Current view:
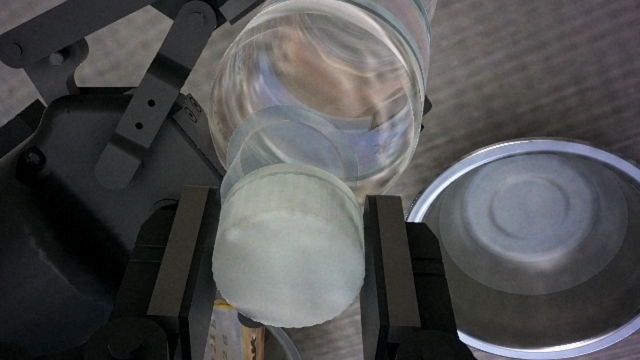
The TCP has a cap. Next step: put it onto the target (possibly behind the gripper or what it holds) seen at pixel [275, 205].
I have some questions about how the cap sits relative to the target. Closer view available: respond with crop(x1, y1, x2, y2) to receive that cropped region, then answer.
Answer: crop(170, 70, 400, 300)
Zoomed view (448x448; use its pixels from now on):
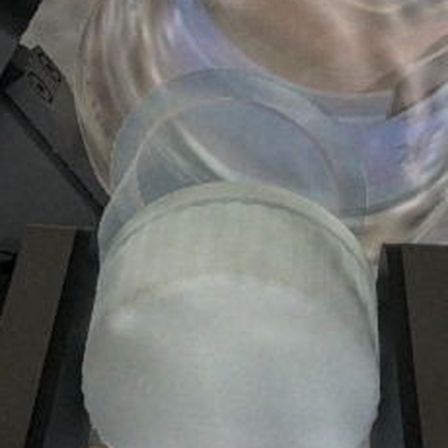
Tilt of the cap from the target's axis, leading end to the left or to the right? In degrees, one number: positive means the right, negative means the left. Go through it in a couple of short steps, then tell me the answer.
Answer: Leading end at (237, 301)
10 mm back along its center line: (231, 359)
If it were straight, that would be at (216, 356)
The difference has a component of 15.0 px to the right
At about 9.75 px/mm, that's 15.0 / 9.75 = 1.5 mm
Its back end leans asin(1.5 / 10) = 9° that way, so its leading end points to the left
=> -9
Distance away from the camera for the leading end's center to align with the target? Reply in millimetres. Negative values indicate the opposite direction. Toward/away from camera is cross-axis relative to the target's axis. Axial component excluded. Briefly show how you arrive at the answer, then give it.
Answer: Leading end at (237, 301), target at (205, 263)
Gap along the axis ≈ 3.5 mm
Pushed straight on, it lands at (243, 283)
Its miss has a component of 5.1 px further from the camera
Scale that way ≈ 7.32 px/mm
Offset = 5.1 / 7.32 = 0.7 mm
=> -0.7
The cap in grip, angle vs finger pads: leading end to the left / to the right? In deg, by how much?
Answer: right, 1°
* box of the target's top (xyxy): [96, 164, 317, 354]
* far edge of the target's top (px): (174, 346)
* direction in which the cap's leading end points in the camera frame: [0.02, -0.54, 0.84]
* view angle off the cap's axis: 37°
